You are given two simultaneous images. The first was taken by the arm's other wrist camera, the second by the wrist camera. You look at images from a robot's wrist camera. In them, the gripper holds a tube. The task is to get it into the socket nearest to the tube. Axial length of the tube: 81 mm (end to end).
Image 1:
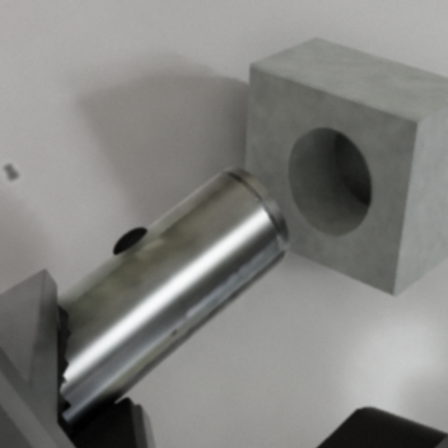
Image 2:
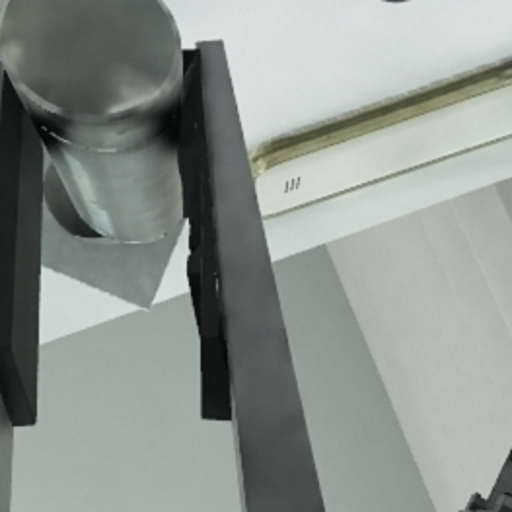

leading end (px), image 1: (257, 214)
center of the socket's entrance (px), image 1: (328, 183)
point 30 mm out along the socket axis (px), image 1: (241, 233)
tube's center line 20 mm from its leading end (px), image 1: (180, 272)
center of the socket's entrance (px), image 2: (99, 192)
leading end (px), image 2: (128, 193)
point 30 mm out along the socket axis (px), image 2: (126, 197)
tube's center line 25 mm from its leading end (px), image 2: (121, 156)
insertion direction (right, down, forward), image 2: [-0.14, 0.01, 0.99]
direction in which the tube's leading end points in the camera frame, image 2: [0.10, 0.30, 0.95]
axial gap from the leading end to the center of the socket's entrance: 23.7 mm
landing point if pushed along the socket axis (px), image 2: (106, 190)
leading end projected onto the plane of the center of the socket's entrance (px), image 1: (325, 176)

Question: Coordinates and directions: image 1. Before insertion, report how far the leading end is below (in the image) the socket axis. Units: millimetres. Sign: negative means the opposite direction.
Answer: -1.7

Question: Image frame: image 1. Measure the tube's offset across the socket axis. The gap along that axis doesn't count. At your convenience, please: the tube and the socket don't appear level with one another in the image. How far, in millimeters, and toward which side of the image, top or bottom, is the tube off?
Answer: Toward the top, 1.7 mm

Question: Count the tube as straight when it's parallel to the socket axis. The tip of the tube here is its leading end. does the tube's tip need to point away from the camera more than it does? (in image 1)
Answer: yes

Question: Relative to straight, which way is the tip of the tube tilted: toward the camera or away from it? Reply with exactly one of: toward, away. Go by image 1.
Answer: toward

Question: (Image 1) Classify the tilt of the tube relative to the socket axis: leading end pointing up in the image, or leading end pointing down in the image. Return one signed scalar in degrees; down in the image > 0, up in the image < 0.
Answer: -7

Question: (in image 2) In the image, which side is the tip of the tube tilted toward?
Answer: Right

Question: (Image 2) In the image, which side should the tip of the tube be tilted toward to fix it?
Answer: Left
